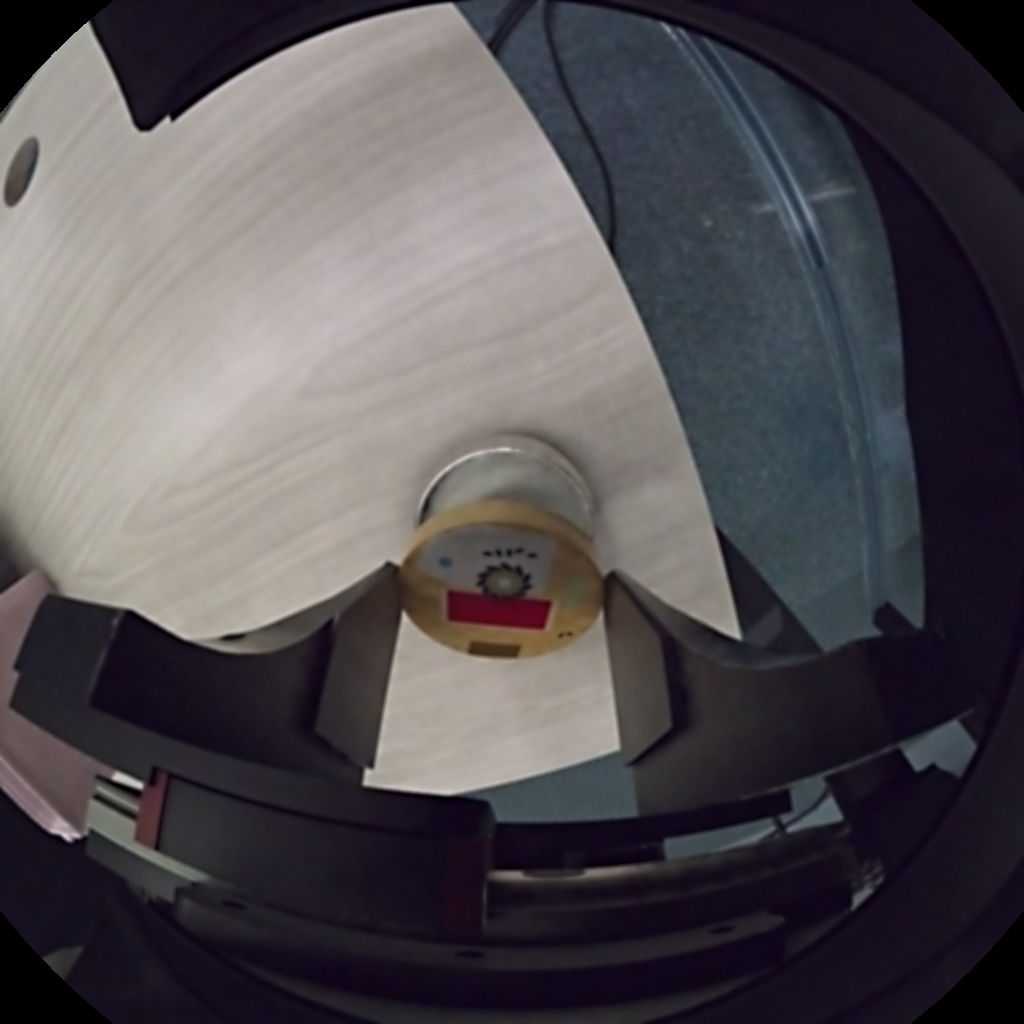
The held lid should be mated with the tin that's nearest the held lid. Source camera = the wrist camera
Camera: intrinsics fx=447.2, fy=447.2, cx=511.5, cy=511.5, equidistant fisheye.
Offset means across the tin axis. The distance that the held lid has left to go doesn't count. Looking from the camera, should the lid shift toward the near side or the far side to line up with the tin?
Near side
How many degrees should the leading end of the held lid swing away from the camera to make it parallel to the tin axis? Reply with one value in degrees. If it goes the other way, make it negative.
14
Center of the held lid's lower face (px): (501, 582)
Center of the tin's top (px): (504, 535)
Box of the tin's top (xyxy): [413, 446, 594, 610]
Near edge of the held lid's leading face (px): (504, 499)
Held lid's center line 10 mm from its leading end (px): (499, 604)
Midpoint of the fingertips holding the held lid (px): (501, 564)
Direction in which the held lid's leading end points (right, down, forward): [0.03, -0.61, 0.79]
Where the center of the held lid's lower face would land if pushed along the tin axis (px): (502, 559)
